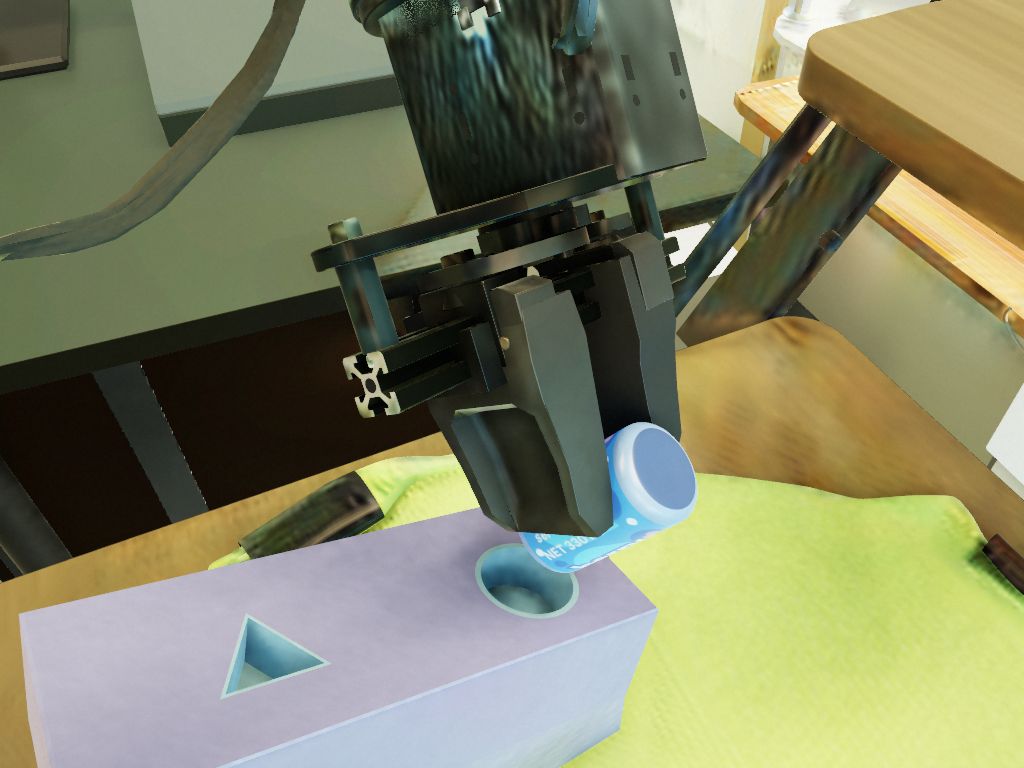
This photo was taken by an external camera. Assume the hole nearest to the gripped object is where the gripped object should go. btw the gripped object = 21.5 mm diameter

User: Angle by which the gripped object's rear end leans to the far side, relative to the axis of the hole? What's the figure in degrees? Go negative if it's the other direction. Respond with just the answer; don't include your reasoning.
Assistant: -19.2
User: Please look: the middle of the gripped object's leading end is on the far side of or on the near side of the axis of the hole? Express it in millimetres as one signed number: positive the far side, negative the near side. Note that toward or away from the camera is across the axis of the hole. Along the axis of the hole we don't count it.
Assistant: -0.6
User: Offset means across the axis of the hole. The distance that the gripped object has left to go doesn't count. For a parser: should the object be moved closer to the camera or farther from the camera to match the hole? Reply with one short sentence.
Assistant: It should be moved farther from the camera.
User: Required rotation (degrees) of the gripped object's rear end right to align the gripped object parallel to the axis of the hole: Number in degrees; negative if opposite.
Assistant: -29.3
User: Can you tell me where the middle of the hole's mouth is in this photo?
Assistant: (527, 578)
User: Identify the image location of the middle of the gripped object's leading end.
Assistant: (548, 529)
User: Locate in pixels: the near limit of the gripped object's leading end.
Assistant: (531, 562)
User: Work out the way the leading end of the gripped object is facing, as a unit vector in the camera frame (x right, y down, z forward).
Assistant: [-0.58, 0.45, 0.68]
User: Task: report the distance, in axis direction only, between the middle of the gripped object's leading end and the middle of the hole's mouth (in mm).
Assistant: 16.0
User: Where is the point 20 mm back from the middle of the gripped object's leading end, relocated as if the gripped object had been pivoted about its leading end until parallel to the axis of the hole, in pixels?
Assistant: (569, 456)
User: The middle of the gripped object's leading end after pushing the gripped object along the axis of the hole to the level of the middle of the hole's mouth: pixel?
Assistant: (532, 582)
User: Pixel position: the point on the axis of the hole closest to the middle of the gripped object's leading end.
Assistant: (542, 525)
